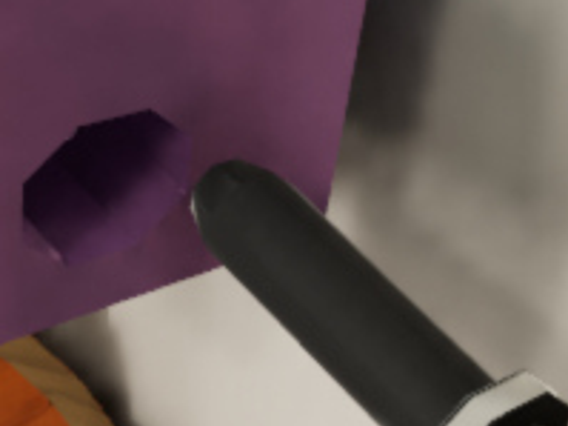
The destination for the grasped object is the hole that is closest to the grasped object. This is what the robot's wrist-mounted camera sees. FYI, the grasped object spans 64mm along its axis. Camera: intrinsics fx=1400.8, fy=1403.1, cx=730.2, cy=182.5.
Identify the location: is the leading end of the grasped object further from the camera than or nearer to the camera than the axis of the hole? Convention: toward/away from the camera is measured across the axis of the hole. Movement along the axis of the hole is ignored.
Further

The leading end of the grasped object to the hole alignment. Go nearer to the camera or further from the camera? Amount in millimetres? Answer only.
Nearer, 2.9 mm

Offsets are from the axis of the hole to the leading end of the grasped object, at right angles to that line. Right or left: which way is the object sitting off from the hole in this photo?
right

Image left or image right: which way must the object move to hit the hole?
Image left

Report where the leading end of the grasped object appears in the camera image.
x=219, y=185

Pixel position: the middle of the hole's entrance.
x=109, y=188

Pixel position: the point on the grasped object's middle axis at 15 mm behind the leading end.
x=344, y=309

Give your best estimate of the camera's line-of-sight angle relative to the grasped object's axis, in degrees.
51°

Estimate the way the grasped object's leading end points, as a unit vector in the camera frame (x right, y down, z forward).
[-0.72, -0.56, 0.41]

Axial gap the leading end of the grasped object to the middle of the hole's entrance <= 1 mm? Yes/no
No

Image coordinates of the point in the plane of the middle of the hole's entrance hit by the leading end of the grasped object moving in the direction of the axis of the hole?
x=190, y=156
